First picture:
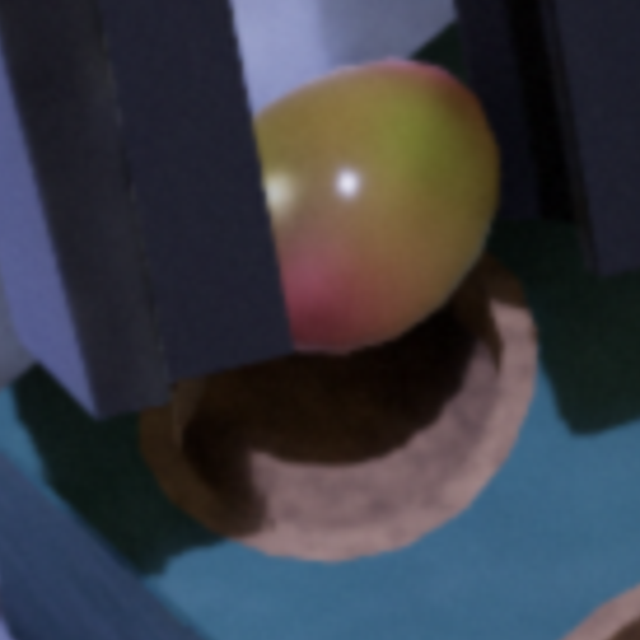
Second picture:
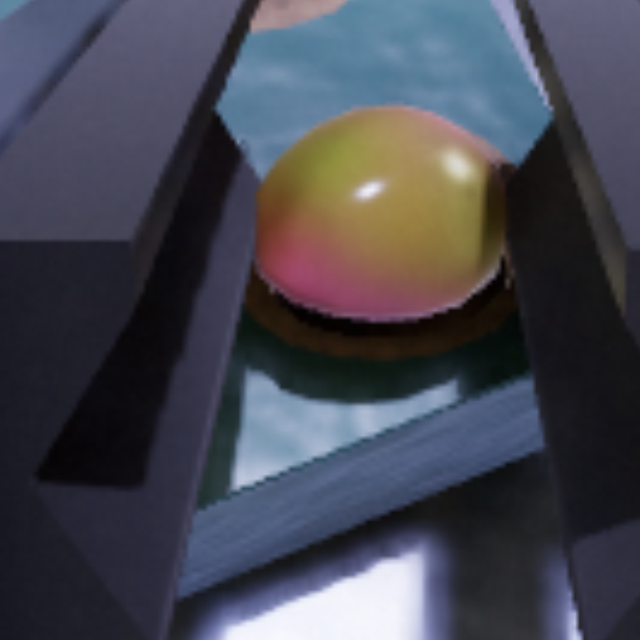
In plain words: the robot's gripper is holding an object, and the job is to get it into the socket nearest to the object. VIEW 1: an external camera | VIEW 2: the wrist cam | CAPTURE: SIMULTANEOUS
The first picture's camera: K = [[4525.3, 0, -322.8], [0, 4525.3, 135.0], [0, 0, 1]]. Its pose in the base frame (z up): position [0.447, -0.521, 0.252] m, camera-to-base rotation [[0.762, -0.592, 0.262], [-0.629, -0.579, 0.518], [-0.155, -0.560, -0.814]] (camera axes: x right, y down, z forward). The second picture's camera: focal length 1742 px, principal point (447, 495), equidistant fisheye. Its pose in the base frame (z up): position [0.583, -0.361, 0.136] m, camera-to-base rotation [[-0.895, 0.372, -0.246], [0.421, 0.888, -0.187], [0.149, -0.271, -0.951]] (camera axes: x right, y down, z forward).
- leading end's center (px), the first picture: (352, 219)
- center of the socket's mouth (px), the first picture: (341, 383)
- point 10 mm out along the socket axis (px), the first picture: (335, 299)
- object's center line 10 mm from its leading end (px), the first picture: (325, 145)
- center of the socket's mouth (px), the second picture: (390, 241)
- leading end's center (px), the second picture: (371, 234)
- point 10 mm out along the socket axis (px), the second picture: (406, 189)
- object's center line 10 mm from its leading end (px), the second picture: (408, 171)
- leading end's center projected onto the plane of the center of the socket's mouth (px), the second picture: (357, 289)
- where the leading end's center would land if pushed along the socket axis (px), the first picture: (358, 313)
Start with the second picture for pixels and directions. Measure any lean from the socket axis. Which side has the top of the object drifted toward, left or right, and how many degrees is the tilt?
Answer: Right, 7.8°
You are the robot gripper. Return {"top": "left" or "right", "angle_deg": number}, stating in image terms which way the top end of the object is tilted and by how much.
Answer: {"top": "right", "angle_deg": 7.8}
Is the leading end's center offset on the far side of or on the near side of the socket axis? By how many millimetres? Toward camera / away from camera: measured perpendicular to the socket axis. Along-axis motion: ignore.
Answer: 5.0 mm to the near side
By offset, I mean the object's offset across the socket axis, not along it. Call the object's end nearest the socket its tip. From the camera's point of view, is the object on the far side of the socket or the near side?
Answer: The near side
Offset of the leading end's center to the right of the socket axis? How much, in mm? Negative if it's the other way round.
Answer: -1.6
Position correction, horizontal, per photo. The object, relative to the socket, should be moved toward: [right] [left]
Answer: Right
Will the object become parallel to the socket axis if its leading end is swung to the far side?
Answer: yes
